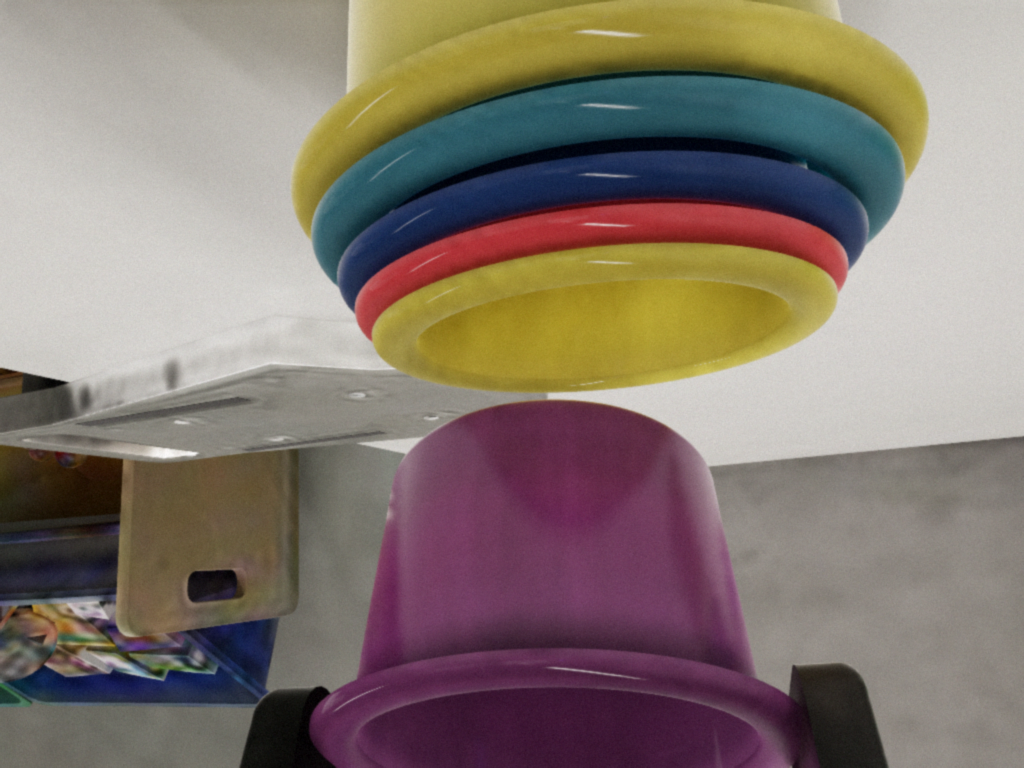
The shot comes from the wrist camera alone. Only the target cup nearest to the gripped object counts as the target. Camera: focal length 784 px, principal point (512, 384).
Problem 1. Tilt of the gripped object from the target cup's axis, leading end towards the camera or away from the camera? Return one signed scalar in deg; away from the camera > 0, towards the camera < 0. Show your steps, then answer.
If it were straight, the gripped object would be seen about 85° from end-on
It's seen about 57° from end-on
Its tail end leans 85 - 57 = 28° towards the camera, so its leading end points away from the camera
Final answer: 28
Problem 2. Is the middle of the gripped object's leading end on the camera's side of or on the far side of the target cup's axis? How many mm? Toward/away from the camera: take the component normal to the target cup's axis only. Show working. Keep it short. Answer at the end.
Leading end at (551, 487), target cup at (599, 348)
Gap along the axis ≈ 18.8 mm
Pushed straight in, it lands at (542, 368)
Its miss has a component of 15.6 px away from the camera
Scale that way ≈ 1.62 px/mm
Offset = 15.6 / 1.62 = 9.6 mm
Final answer: Far side, 9.6 mm
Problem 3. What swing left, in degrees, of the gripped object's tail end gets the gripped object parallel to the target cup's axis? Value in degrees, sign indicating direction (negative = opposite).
-2
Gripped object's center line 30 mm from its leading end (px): (554, 684)
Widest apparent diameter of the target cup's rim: 385 px
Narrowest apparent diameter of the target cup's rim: 100 px
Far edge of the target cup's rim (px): (597, 387)
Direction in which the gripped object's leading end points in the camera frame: [0.02, -0.76, 0.65]
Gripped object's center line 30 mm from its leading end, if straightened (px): (566, 694)
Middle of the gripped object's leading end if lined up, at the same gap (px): (611, 476)
